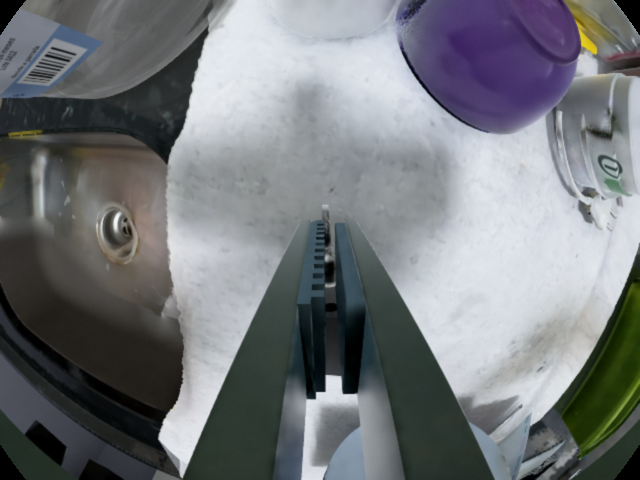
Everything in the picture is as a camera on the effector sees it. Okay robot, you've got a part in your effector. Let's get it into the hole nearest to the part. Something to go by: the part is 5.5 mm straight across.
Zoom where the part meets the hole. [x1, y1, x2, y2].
[250, 170, 430, 350]
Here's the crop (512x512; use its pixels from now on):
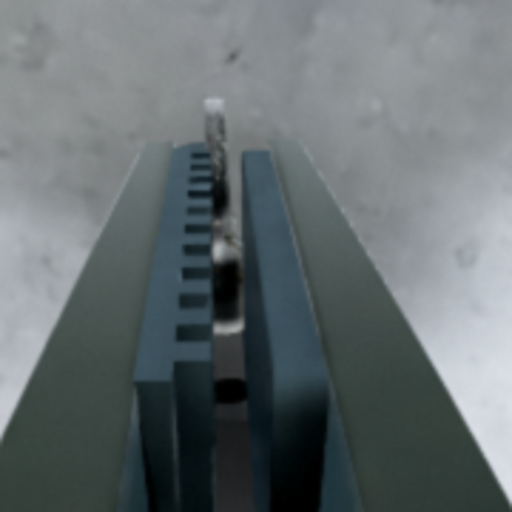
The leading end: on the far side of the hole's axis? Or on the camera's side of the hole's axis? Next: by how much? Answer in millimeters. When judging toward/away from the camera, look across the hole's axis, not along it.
Camera's side, 1.9 mm
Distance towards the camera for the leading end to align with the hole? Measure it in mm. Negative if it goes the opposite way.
-1.9
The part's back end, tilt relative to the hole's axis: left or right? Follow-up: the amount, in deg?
0°
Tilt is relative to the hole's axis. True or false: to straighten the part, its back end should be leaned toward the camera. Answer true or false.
false
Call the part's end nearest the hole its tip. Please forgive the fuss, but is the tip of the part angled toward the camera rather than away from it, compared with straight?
No
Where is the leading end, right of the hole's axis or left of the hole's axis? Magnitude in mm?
Left, 0.2 mm
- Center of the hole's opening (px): x=229, y=390
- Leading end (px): x=224, y=328
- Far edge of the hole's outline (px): x=228, y=378
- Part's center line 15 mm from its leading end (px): x=219, y=206
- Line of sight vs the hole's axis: 60°
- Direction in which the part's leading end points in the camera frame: [0.05, 0.95, 0.30]
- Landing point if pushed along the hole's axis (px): x=228, y=398
